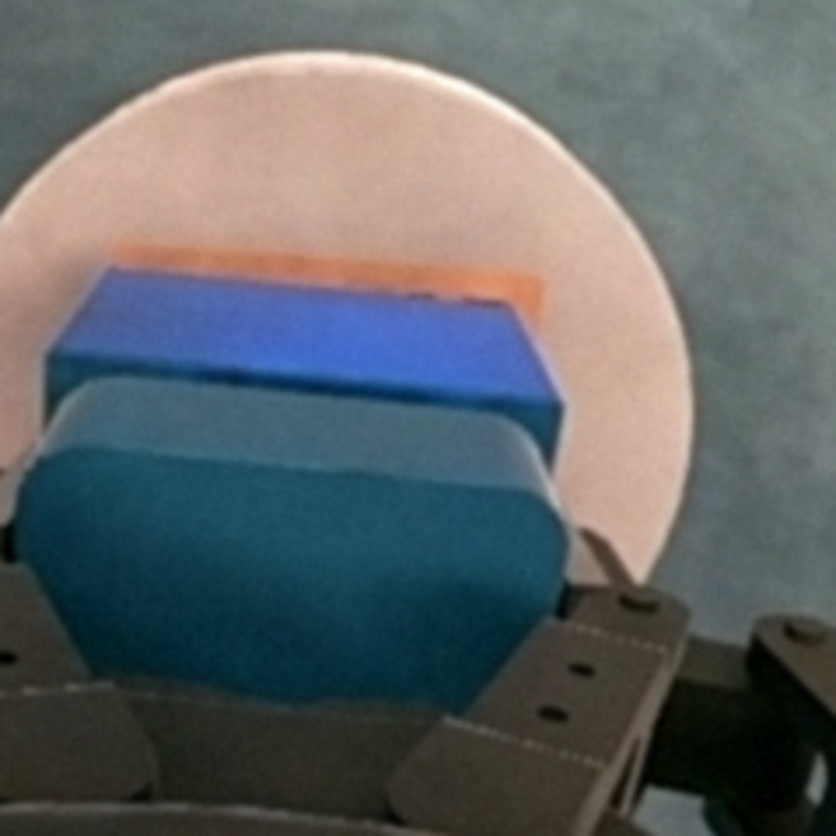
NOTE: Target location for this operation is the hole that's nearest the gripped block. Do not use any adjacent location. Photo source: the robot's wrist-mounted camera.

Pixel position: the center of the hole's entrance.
(312, 458)
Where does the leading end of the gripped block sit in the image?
(291, 475)
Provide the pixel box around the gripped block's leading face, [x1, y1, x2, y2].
[92, 265, 520, 655]
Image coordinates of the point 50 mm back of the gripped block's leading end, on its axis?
(276, 660)
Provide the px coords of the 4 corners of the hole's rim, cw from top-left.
(138, 273), (513, 302), (464, 620), (134, 593)
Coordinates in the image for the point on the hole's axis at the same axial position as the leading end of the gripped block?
(308, 517)
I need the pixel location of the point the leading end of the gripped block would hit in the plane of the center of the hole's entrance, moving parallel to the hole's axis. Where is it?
(297, 419)
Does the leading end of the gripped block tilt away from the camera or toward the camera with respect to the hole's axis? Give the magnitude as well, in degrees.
0°
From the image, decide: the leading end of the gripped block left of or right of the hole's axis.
left
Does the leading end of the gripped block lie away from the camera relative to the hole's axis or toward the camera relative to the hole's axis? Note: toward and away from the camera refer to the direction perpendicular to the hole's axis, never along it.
toward
